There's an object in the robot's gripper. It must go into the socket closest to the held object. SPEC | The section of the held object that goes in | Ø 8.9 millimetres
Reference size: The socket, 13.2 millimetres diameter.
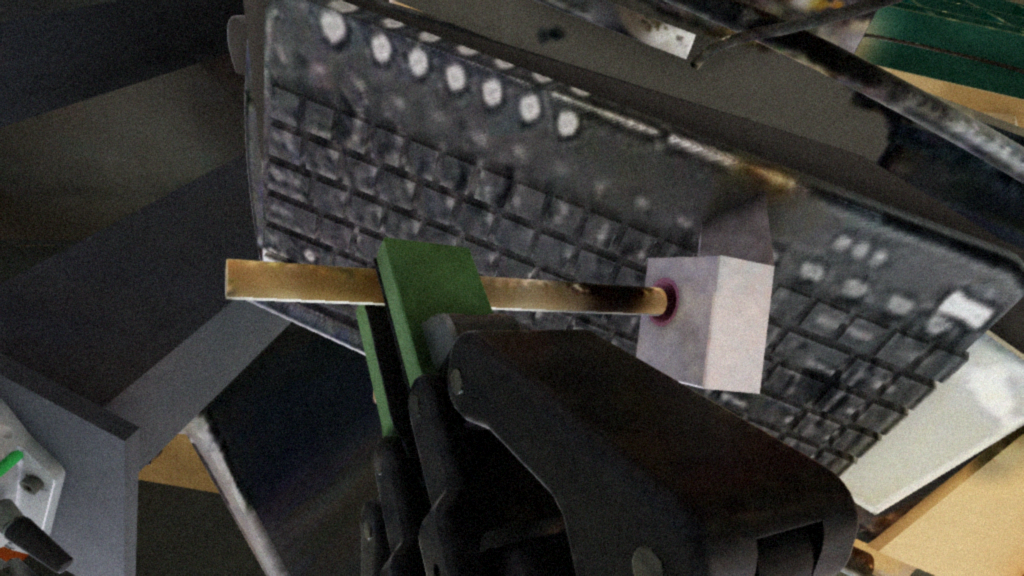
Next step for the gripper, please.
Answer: Tilt the object's rear end 5° up in the image and 5° farther from the camera, pivoting on its leading end. Move the object 3 mm farther from the camera. Then guide it straight in.
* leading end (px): (657, 301)
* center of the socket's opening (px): (662, 301)
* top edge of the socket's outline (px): (665, 281)
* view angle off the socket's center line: 52°
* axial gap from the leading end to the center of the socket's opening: 4 mm
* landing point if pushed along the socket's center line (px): (668, 303)
